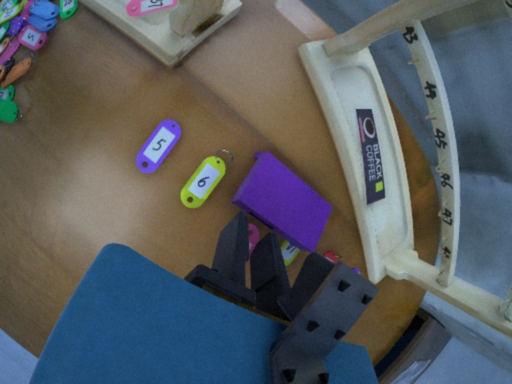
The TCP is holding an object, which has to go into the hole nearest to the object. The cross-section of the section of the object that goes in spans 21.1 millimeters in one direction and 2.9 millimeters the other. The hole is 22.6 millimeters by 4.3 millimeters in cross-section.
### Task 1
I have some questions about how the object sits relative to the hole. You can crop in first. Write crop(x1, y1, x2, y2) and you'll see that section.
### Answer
crop(210, 180, 310, 280)
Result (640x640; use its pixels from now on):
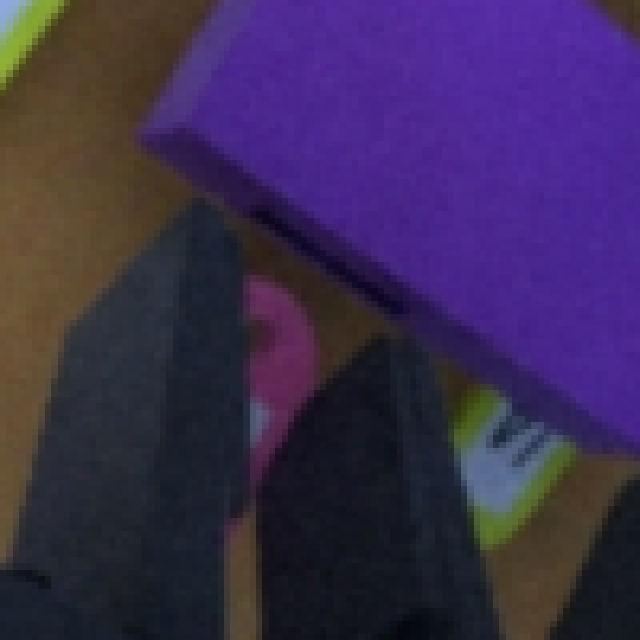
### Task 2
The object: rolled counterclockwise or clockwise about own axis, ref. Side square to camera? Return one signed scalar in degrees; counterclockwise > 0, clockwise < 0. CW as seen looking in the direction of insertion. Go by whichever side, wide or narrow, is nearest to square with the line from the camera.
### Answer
-33.7
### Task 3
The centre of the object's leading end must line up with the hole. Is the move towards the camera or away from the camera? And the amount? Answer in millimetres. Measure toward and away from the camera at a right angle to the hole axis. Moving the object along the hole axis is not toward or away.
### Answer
Hard to tell from this view: probably between 0.0 mm and 11.0 mm away. A closer look or another angle would help.
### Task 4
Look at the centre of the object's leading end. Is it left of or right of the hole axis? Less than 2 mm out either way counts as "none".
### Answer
Left
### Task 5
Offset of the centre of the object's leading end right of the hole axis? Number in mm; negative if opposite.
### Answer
-4.0
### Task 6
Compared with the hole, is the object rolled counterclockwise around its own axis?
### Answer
No
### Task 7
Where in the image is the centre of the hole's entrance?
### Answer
[330, 263]
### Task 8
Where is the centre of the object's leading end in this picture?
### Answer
[277, 287]
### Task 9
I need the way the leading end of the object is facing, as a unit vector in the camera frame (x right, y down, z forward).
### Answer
[0.48, -0.82, 0.31]
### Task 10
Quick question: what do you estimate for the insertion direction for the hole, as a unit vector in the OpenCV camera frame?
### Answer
[0.46, -0.80, 0.37]
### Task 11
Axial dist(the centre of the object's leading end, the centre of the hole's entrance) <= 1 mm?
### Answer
No
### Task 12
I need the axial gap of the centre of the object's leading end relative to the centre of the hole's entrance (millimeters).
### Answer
6.5 mm
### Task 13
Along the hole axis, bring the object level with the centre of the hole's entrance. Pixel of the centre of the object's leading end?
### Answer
[304, 239]
